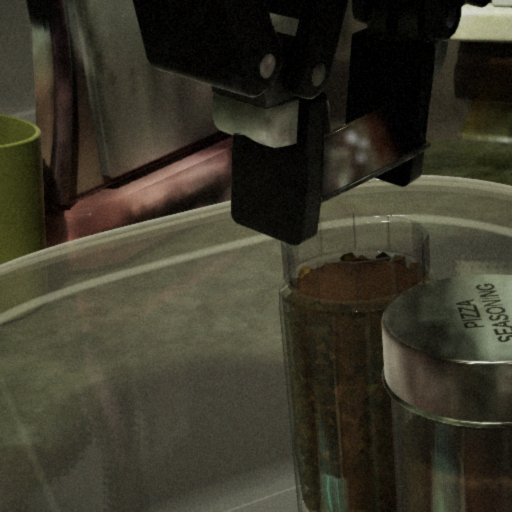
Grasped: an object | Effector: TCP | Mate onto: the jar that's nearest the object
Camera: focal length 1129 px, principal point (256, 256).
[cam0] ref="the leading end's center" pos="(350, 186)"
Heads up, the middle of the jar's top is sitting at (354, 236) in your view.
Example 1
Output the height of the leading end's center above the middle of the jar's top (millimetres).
13.4 mm

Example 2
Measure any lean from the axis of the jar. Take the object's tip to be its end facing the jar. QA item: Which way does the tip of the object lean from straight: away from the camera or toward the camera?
The tip leans 16° toward the camera.

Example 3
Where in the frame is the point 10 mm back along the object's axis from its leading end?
(333, 150)

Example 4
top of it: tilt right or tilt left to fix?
right

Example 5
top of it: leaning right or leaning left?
left

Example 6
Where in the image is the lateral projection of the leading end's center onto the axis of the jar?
(351, 186)

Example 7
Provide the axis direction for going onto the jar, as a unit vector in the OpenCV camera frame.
[0.09, 0.93, 0.36]

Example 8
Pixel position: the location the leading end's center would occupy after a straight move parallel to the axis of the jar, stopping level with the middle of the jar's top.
(354, 235)
